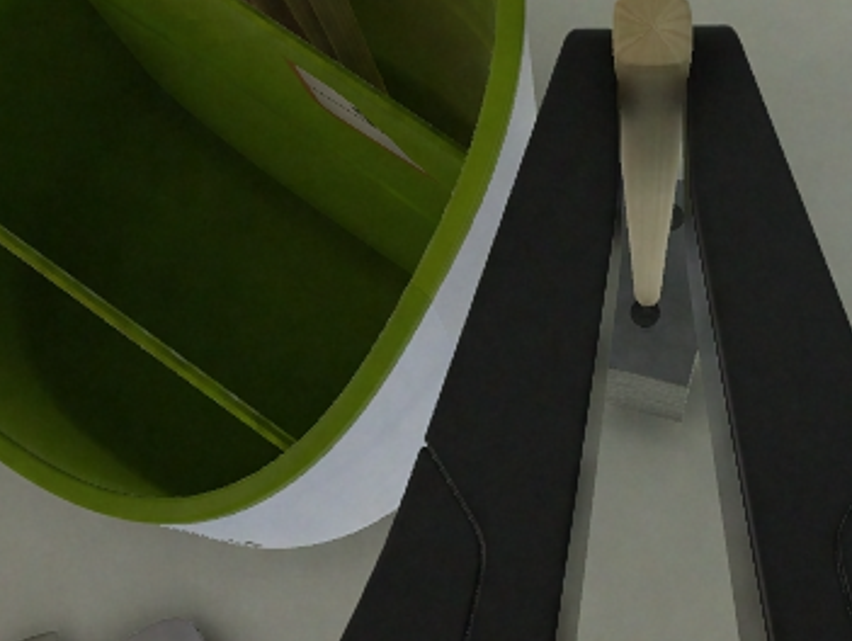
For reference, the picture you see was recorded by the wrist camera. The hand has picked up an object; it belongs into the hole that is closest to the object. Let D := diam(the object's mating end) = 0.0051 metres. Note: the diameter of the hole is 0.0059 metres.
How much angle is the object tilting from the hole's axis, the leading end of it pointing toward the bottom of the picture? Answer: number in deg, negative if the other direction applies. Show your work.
Leading end at (647, 293)
50 mm back along its center line: (648, 264)
If it were straight, that would be at (651, 225)
The difference has a component of 37.9 px toward the bottom of the picture
At about 5.89 px/mm, that's 37.9 / 5.89 = 6.4 mm
Its top leans asin(6.4 / 50) = 7° that way, so its leading end points toward the top of the picture
=> -7

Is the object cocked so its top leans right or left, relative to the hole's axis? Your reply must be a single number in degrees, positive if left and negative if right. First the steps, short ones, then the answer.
Leading end at (647, 293)
50 mm back along its center line: (648, 264)
If it were straight, that would be at (651, 225)
The difference has a component of 3.3 px left
At about 6.05 px/mm, that's 3.3 / 6.05 = 0.5 mm
Its top leans asin(0.5 / 50) = 1° that way, so its leading end points right
=> 1

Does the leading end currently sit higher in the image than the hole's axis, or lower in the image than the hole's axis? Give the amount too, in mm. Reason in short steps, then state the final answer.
Leading end at (647, 293), hole at (645, 312)
Gap along the axis ≈ 4.6 mm
Pushed straight in, it lands at (647, 298)
Its miss has a component of 13.8 px toward the top of the picture
Scale that way ≈ 4.99 px/mm
Offset = 13.8 / 4.99 = 2.8 mm
=> Higher, 2.8 mm
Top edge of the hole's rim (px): (645, 297)
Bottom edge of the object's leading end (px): (647, 306)
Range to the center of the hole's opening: 31.5 cm
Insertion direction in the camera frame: [0.00, 0.36, 0.93]
